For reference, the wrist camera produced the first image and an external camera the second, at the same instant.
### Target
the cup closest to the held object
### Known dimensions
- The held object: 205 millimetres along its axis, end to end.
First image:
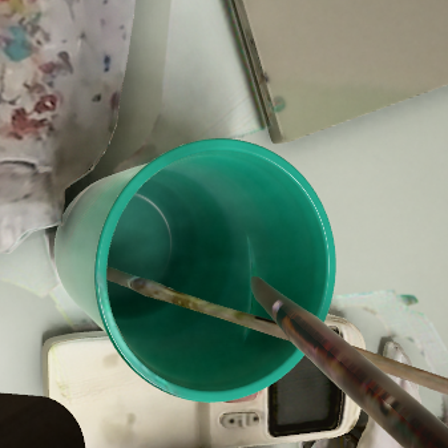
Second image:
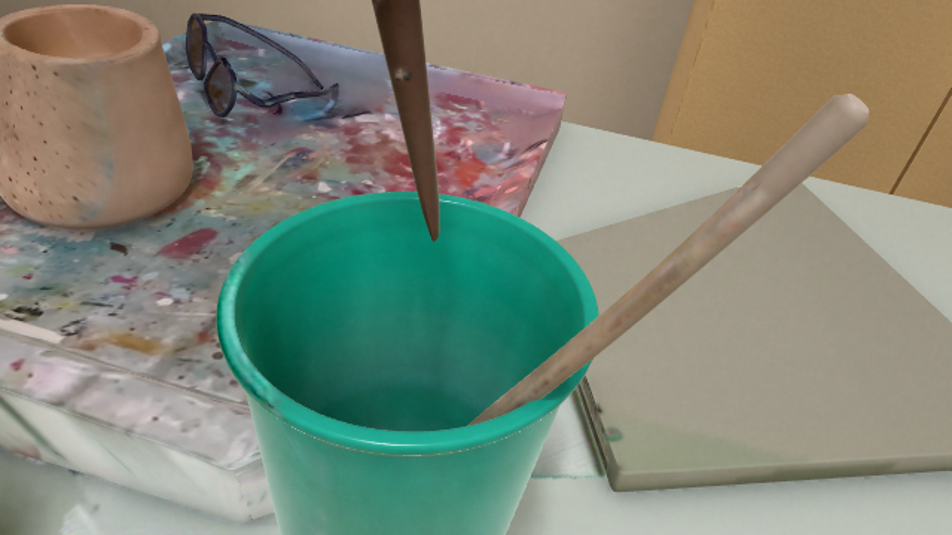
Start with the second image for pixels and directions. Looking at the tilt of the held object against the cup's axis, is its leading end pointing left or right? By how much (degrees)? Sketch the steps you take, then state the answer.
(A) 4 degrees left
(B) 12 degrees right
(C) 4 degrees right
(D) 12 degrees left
Leading end at [435, 234]
30 mm back along its center line: [413, 101]
If it were straight, that would be at [447, 98]
The difference has a component of 34.2 px left
At about 5.54 px/mm, that's 34.2 / 5.54 = 6.2 mm
Its rear end leans asin(6.2 / 30) = 12° that way, so its leading end points right
So: B
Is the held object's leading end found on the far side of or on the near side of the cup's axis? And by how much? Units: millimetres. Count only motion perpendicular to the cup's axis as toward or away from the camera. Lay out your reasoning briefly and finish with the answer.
The second image: leading end at [435, 234], cup at [415, 288]
The first image: leading end at [253, 284], cup at [220, 271]
Let g be the gap along the axis, d the offset away from the second image's camera, and s the offset to the right in the second image
s ≈ 3.5 mm
In the second image it looks 11.7 mm out along the axis: 0.77 g + 0.64 d - 0.01 s = 11.7
In the first image it looks 1.2 mm across the axis (down is positive): -0.9 d - 0.44 s = 1.2
Solving: g = 17.8 mm, d = -3.0 mm
So: near side, 3.0 mm
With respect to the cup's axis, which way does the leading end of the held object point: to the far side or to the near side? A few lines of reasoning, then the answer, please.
If it were straight, the held object would be seen about 56° from end-on
It's seen about 54° from end-on
Its rear end leans 56 - 54 = 2° to the near side, so its leading end points to the far side
So: far side
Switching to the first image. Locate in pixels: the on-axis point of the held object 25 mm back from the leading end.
[271, 300]
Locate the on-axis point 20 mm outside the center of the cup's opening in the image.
[243, 277]
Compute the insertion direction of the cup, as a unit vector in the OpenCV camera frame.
[-0.28, -0.07, 0.96]
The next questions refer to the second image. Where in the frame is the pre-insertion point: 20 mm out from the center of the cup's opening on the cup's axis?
[420, 215]
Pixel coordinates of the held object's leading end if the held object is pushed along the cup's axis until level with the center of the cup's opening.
[429, 298]
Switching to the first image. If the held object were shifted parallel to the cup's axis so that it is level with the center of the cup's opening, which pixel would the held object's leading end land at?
[231, 278]
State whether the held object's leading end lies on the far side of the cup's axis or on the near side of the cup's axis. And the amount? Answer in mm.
far side, 4.6 mm
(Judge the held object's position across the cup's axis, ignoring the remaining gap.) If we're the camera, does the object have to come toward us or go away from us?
toward us
